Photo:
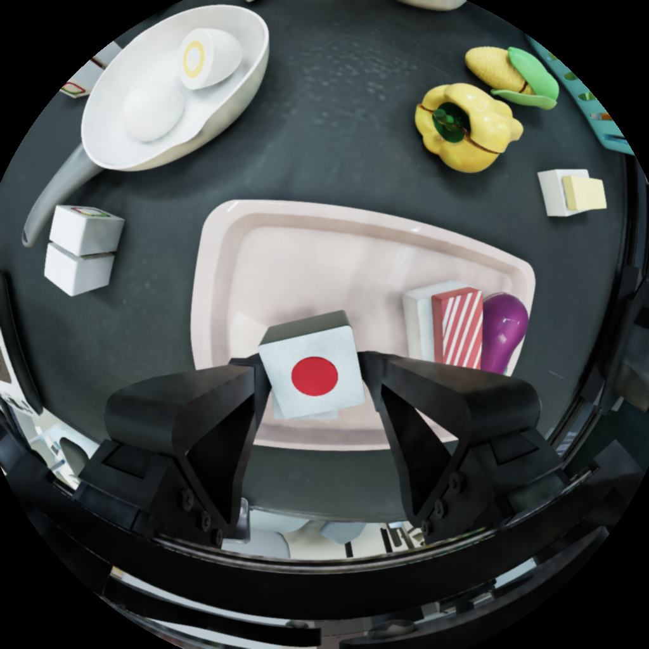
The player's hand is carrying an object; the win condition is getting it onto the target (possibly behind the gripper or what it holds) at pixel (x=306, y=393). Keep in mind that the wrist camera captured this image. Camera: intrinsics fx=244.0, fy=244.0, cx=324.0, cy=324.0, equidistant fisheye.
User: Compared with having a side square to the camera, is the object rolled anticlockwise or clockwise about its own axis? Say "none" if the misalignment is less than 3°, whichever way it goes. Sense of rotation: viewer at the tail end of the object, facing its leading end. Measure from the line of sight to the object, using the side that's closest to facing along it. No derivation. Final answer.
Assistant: anticlockwise

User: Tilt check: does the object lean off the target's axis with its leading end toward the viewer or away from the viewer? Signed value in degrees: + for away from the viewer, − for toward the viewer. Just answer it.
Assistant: -1.1

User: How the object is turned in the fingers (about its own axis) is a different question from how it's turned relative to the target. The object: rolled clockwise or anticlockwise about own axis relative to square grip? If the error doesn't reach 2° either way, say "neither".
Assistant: anticlockwise

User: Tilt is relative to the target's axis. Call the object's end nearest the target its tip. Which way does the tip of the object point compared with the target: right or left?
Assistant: Right

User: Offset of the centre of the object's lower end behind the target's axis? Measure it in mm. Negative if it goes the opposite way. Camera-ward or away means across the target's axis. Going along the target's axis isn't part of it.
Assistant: -24.3

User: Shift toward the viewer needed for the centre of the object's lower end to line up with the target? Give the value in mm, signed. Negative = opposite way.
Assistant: -24.3

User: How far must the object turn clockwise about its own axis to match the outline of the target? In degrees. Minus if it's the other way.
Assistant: 15.6

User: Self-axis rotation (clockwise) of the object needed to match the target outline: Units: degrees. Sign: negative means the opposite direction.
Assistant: 15.6

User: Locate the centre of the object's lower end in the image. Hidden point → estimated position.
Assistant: [314, 353]

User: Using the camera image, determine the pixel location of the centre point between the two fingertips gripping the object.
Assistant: [315, 356]

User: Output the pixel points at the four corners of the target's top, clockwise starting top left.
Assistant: [268, 361], [343, 362], [338, 419], [273, 419]

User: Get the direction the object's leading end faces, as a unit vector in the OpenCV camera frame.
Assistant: [-0.03, -0.33, 0.94]

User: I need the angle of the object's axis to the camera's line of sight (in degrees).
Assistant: 26.3°

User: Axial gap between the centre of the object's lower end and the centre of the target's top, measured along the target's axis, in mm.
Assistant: 2.8 mm

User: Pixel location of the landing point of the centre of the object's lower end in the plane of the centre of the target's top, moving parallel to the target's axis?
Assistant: [314, 351]

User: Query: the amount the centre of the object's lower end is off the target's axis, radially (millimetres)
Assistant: 25.0 mm
